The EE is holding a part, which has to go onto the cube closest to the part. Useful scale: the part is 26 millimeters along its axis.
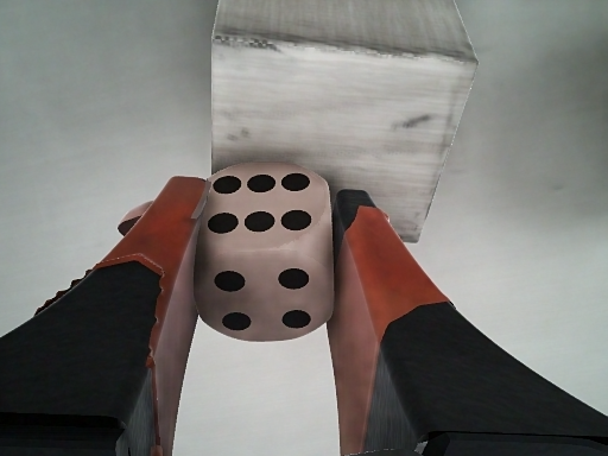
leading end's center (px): [267, 208]
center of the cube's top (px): [330, 157]
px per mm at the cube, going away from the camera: 3.9
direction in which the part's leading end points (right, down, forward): [-0.02, -0.68, 0.73]
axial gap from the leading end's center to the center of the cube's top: 0.0008 m
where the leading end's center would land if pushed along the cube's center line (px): [267, 205]
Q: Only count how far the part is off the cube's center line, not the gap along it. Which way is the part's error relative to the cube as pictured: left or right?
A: Left
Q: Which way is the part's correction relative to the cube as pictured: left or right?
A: Right
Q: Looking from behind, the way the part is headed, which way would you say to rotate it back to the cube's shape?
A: Clockwise.
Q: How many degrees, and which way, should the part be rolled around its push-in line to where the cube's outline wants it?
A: 8° clockwise.
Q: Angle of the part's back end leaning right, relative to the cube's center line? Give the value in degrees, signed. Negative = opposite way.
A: 1
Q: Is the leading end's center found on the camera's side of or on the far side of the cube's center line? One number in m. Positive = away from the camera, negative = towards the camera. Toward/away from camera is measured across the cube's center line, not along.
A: 0.0134
